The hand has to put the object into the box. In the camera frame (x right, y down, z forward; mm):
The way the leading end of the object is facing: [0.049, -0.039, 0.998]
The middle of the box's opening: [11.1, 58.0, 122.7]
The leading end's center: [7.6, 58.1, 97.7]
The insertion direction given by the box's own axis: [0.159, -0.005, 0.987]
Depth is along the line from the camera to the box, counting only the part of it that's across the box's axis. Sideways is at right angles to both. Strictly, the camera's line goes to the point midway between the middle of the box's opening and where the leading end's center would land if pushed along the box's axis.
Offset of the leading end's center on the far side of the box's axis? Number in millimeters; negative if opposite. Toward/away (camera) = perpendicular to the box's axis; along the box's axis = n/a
-0.1

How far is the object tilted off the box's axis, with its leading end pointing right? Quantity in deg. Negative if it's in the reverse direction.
-6.5

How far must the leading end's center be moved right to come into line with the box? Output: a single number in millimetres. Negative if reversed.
-0.5

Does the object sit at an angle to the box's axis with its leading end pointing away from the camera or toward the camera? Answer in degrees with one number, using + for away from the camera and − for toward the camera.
-1.1
